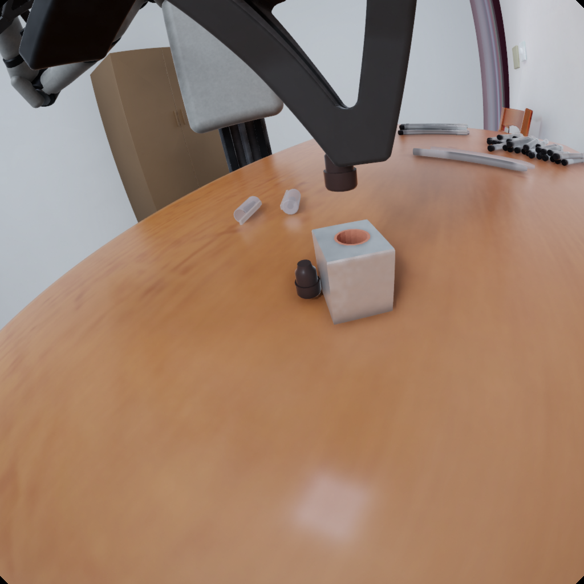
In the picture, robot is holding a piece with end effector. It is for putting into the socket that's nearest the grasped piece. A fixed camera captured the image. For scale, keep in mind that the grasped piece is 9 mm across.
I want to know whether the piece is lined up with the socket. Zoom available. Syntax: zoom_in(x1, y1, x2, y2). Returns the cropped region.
zoom_in(300, 160, 430, 290)
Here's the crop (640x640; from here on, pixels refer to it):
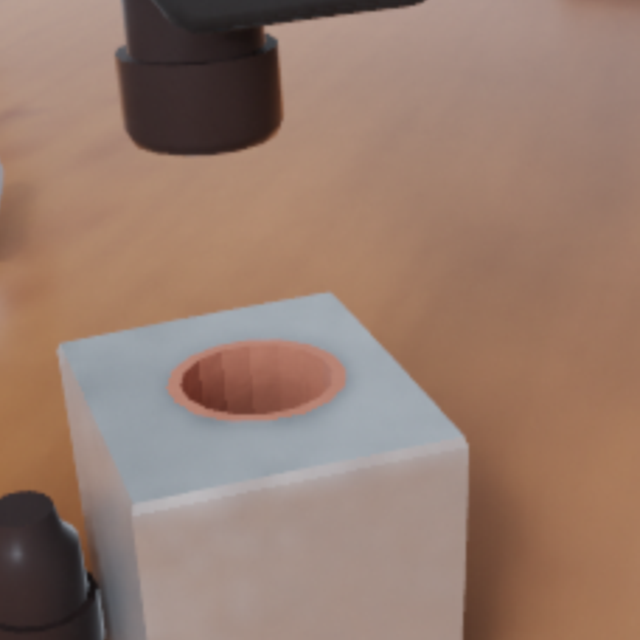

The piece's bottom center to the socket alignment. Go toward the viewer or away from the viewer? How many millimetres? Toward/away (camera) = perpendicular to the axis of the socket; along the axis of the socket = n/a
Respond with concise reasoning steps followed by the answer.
Bottom at [205, 140], socket at [256, 378]
Gap along the axis ≈ 16.5 mm
Pushed straight in, it lands at [231, 394]
Its miss has a component of 14.1 px toward the viewer
Scale that way ≈ 7.22 px/mm
Offset = 14.1 / 7.22 = 2.0 mm
=> Away, 2.0 mm

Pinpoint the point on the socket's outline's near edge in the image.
[260, 414]

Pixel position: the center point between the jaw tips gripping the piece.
[316, 9]

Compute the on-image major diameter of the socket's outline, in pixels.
151 px

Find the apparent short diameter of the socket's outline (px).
68 px

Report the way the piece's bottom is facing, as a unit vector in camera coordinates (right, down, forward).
[0.16, 0.79, 0.59]

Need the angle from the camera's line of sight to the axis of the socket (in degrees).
63°

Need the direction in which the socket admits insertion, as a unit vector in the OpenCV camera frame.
[0.18, 0.79, 0.59]

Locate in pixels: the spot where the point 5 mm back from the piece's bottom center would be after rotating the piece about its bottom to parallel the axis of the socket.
[195, 56]

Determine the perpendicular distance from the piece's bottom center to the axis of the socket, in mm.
2.6 mm
